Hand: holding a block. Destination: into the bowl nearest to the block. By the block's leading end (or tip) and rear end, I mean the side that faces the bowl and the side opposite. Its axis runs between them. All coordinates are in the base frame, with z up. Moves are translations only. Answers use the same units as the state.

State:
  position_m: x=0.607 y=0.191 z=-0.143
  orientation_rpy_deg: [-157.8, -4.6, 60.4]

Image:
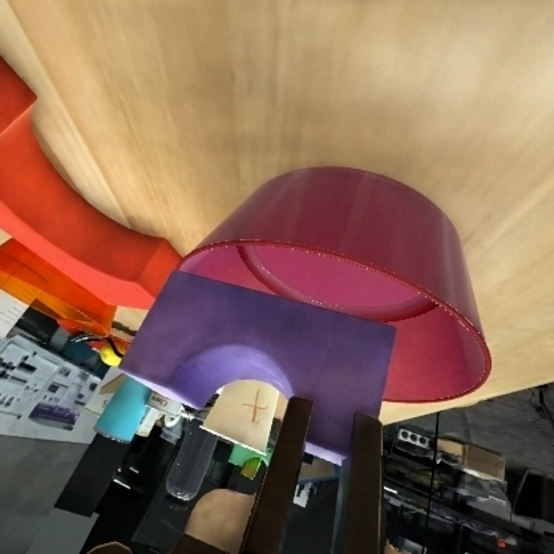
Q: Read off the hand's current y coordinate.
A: 0.191 m
